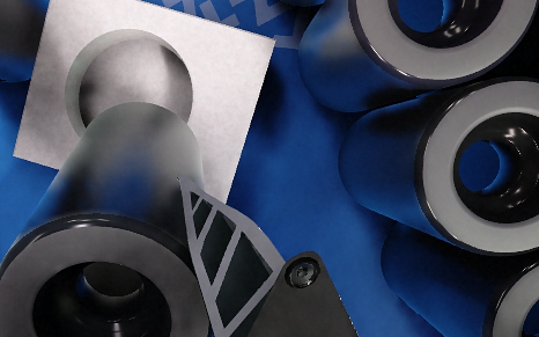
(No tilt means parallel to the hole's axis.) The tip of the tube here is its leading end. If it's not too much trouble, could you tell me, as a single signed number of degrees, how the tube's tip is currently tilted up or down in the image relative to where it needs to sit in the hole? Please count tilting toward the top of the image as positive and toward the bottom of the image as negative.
+17°
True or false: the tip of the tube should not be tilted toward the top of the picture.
True
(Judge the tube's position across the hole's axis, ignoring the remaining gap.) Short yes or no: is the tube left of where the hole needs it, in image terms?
No
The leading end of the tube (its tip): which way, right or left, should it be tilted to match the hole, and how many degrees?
Right, 4°
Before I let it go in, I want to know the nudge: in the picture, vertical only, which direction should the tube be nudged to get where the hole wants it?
Up
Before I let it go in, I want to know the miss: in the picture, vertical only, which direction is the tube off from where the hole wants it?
Down
